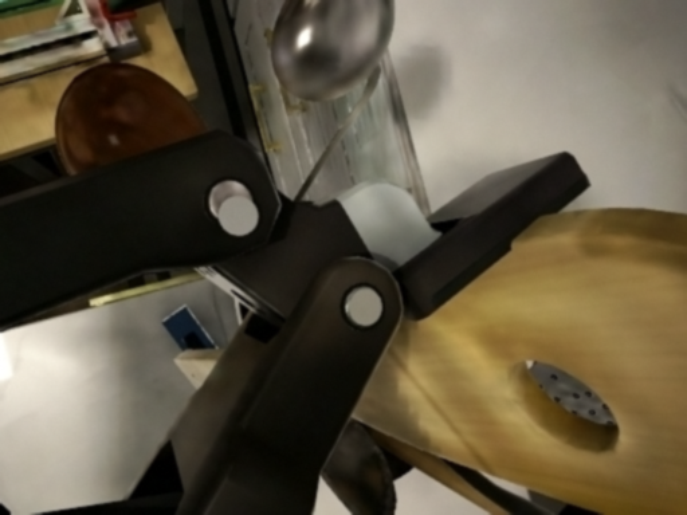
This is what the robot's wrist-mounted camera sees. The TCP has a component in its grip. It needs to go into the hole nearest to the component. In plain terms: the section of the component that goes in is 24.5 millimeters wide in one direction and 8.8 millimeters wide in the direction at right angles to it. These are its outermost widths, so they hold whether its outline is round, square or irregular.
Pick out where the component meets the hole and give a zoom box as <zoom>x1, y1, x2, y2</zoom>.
<zoom>120, 290, 260, 430</zoom>
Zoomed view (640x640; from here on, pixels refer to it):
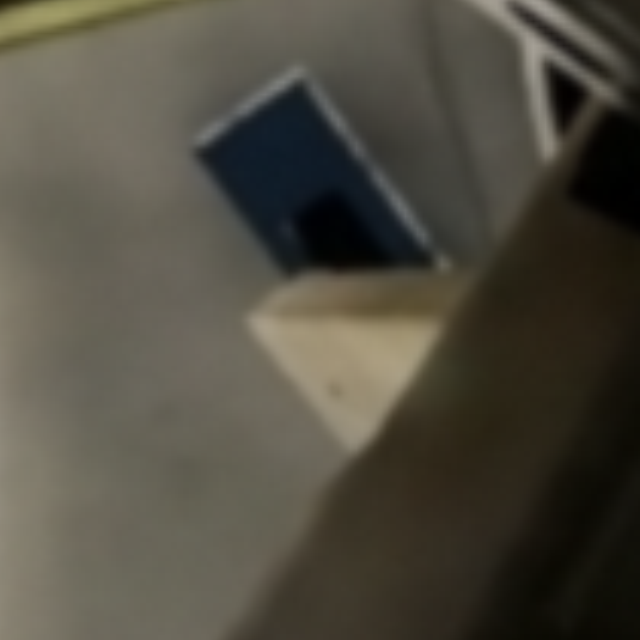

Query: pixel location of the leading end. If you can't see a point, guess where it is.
(325, 367)

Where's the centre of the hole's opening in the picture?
(354, 266)

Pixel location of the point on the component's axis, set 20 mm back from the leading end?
(366, 367)

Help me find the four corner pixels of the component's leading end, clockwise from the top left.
(244, 323), (299, 278), (405, 411), (352, 456)

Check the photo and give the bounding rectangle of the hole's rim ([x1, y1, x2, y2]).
[280, 185, 426, 347]

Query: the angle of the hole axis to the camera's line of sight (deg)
6°

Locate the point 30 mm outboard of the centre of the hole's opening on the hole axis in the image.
(357, 286)

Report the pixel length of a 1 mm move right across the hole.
5.9

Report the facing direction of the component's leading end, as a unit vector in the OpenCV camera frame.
[-0.49, 0.18, 0.85]

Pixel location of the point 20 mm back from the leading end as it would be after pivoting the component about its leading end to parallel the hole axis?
(326, 393)

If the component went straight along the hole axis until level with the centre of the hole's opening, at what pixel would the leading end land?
(322, 261)

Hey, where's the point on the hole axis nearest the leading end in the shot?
(369, 373)

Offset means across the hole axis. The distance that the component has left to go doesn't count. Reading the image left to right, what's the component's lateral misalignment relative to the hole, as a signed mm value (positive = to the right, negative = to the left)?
-5.4 mm

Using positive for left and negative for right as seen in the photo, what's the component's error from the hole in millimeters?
+5.4 mm

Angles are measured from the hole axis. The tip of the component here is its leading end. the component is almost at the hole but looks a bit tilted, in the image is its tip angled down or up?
its tip is angled down.

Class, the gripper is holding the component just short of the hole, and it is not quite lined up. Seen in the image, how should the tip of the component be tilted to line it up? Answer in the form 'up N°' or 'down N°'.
up 8°
